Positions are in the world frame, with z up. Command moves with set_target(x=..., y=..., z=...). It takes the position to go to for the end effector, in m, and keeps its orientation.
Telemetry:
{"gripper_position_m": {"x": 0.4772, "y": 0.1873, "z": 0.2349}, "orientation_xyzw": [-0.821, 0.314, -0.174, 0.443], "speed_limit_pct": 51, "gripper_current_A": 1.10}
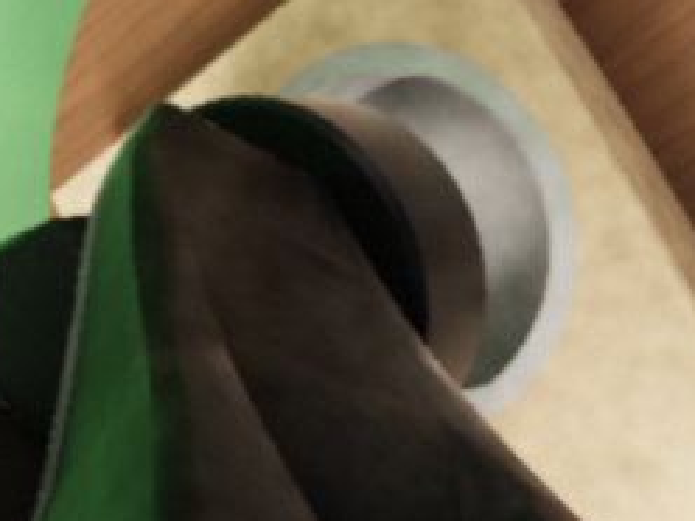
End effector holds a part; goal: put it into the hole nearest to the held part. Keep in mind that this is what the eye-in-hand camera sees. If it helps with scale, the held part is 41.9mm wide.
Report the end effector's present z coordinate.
0.2349 m
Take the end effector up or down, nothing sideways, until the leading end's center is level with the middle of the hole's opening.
set_target(x=0.4772, y=0.1873, z=0.2239)
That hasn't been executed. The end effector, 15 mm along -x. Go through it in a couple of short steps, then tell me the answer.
Now at {"x": 0.4772, "y": 0.1873, "z": 0.2349}
Move by {"x": -0.0150, "y": 0.0000, "z": 0.0000}
x: 0.4772 - 0.0150 = 0.4622
y: 0.1873 + 0.0000 = 0.1873
z: 0.2349 + 0.0000 = 0.2349
So: set_target(x=0.4622, y=0.1873, z=0.2349)
